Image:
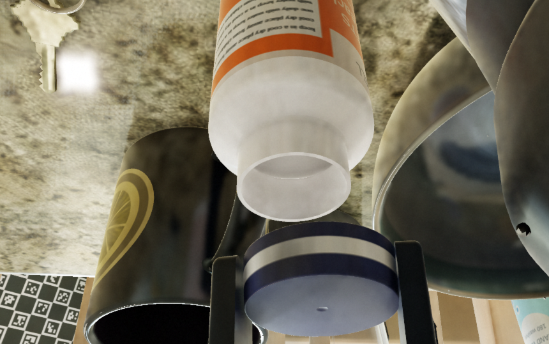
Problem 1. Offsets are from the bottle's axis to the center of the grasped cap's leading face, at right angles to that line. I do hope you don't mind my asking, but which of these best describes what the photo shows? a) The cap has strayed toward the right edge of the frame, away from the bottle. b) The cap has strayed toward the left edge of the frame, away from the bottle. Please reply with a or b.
a
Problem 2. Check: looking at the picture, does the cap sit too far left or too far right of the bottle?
Too far right
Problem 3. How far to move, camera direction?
7.1 mm toward the camera.
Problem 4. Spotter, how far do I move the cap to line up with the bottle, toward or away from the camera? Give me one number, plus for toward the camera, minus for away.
+7.1 mm
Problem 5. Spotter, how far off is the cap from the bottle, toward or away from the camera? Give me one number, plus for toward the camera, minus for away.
-7.1 mm
